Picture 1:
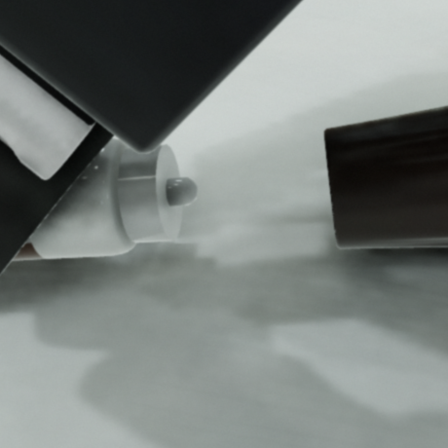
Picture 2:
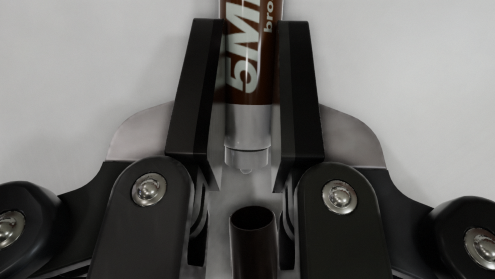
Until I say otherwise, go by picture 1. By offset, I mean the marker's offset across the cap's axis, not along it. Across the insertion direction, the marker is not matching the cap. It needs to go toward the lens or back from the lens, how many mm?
Back from the lens, 1.3 mm.
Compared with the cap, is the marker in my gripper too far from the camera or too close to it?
It's too close to the camera.
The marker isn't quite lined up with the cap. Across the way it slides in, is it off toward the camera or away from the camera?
toward
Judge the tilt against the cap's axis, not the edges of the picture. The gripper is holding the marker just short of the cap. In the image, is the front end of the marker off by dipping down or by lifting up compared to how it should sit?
down
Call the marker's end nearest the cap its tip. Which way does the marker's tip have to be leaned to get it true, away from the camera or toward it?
Away
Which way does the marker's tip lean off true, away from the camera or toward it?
Toward
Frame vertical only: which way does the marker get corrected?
Toward the bottom
